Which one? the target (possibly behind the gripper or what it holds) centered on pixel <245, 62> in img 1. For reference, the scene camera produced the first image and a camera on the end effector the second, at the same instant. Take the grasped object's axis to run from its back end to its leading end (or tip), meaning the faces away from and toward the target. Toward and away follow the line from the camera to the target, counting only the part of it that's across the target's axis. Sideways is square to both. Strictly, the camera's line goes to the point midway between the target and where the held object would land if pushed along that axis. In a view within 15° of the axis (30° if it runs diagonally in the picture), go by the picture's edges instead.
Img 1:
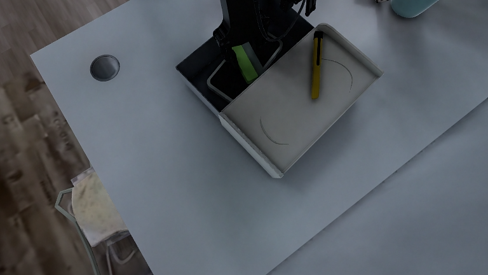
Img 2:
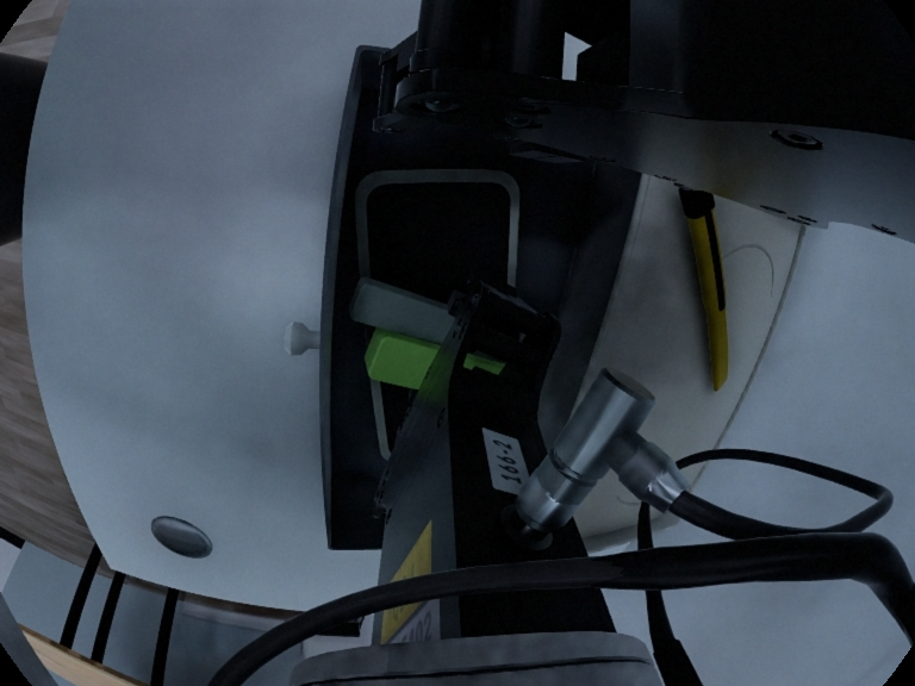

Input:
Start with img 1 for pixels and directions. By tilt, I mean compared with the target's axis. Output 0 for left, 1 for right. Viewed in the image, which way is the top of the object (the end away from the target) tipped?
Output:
1
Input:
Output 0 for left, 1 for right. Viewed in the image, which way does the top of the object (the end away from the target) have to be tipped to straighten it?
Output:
0
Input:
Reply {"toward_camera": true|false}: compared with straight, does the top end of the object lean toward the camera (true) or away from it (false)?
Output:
{"toward_camera": true}
